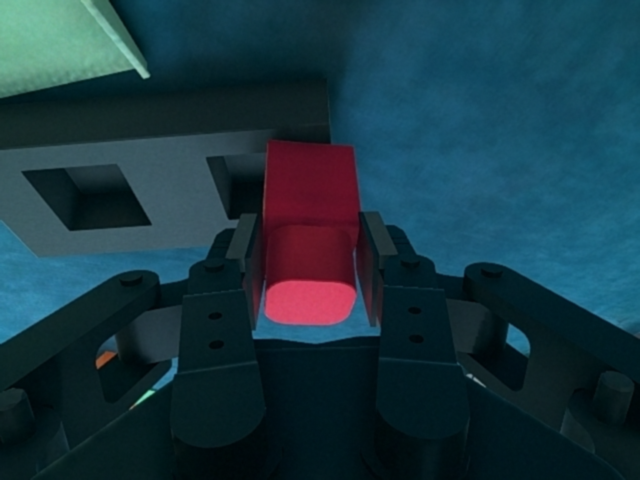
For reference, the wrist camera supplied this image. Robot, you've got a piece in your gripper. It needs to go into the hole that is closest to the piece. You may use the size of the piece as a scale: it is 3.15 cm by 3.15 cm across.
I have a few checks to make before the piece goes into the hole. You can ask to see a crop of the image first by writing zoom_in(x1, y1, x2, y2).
zoom_in(180, 70, 480, 370)
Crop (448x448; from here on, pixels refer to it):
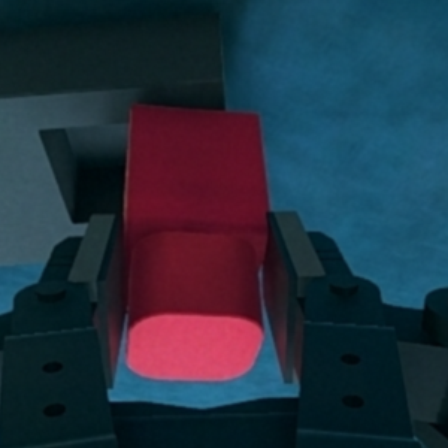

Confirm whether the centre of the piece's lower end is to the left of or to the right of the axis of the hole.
Right

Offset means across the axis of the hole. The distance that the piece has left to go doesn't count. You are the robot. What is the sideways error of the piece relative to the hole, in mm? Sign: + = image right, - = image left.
+16.6 mm

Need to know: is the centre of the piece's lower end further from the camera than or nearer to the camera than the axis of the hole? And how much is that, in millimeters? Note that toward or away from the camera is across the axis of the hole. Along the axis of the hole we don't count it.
Nearer, 9.5 mm

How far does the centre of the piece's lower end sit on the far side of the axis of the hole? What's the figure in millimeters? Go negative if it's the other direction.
-9.5

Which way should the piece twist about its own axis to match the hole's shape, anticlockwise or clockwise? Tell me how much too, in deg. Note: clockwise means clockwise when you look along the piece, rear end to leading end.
Anticlockwise, 13 deg

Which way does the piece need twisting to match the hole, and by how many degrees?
Counterclockwise, 13°

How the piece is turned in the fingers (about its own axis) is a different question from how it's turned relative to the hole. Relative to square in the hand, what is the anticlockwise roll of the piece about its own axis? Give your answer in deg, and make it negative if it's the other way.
-8

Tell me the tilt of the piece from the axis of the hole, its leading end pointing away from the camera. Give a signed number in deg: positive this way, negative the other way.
+1

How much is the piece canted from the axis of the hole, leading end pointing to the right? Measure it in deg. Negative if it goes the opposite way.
0

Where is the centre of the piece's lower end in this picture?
[189, 153]

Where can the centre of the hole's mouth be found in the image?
[125, 175]

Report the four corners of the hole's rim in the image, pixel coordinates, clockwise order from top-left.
[37, 129], [187, 118], [200, 215], [72, 224]

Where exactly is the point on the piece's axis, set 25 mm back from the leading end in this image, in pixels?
[190, 228]

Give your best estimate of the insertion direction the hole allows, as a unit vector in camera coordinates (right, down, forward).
[-0.03, -0.80, 0.59]

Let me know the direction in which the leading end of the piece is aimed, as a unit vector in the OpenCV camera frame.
[-0.03, -0.80, 0.60]

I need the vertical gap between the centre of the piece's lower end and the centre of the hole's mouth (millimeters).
0.3 mm

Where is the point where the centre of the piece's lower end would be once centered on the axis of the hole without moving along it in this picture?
[125, 176]

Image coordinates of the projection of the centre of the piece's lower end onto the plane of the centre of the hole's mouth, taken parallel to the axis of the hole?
[189, 152]
